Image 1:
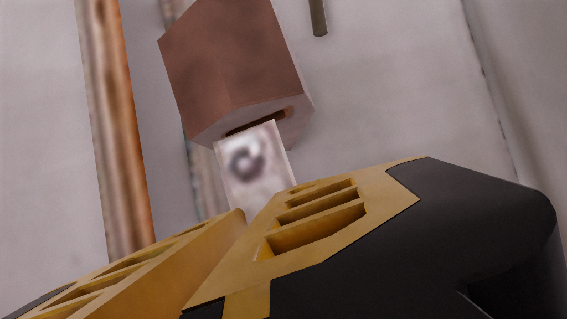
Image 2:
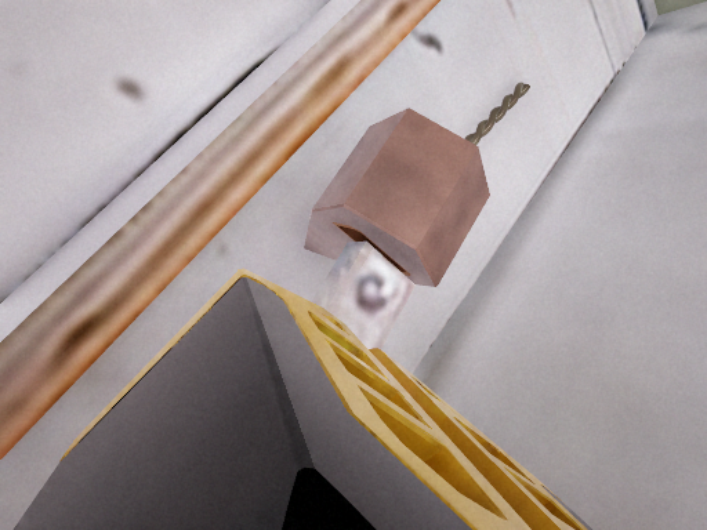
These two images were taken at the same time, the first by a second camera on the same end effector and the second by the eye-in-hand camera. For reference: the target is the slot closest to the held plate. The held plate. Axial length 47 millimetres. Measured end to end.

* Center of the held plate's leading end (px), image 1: (241, 132)
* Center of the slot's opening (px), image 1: (255, 125)
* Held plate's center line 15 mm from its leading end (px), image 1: (261, 195)
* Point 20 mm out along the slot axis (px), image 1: (281, 200)
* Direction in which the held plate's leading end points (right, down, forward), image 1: [-0.31, -0.91, 0.27]
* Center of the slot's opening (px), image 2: (372, 249)
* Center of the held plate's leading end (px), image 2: (385, 260)
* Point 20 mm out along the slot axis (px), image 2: (325, 322)
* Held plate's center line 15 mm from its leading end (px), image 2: (349, 323)
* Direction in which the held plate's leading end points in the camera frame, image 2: [0.48, -0.82, 0.31]
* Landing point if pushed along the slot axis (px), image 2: (394, 245)
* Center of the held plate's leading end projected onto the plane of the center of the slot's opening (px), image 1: (235, 117)

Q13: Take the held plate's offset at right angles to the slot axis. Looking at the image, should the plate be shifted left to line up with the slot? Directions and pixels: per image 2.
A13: Yes

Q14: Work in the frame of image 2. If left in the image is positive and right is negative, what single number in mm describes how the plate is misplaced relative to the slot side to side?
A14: -3.7 mm

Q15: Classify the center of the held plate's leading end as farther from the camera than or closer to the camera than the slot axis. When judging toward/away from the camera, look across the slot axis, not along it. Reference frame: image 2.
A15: Closer

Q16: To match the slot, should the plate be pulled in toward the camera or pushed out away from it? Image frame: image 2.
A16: Pushed out

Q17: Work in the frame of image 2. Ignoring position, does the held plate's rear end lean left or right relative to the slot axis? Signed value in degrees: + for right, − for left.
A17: 2

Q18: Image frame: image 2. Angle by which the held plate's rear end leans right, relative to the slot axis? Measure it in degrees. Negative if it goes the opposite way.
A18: 2

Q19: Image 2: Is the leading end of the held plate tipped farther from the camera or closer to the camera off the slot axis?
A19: Farther
